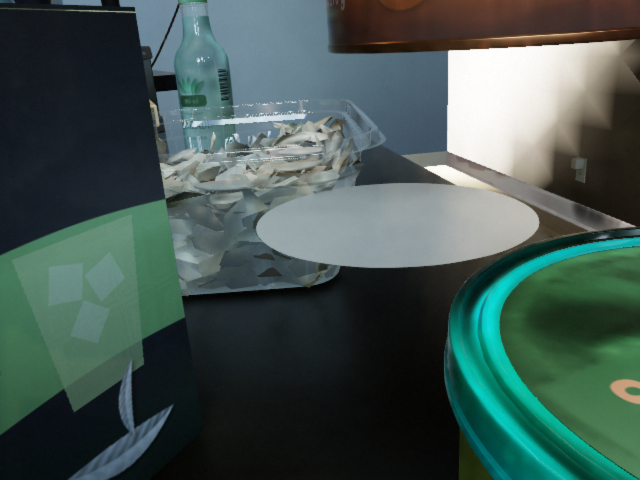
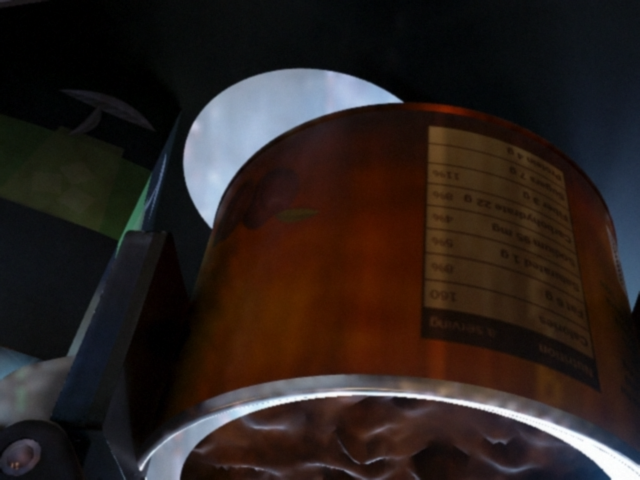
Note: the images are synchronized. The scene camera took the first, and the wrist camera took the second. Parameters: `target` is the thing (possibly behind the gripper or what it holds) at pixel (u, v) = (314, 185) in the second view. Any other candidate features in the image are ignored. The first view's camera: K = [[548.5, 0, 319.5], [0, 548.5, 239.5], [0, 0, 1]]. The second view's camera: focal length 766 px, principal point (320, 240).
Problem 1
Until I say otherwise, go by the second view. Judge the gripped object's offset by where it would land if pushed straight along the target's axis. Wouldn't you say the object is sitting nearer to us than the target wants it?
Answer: Yes
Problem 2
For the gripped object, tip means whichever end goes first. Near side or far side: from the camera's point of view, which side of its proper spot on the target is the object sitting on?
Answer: Near side
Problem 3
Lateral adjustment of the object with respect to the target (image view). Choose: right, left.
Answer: Left
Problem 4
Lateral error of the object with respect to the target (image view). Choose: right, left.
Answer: Right
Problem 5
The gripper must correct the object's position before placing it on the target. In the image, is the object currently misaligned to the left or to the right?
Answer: To the right
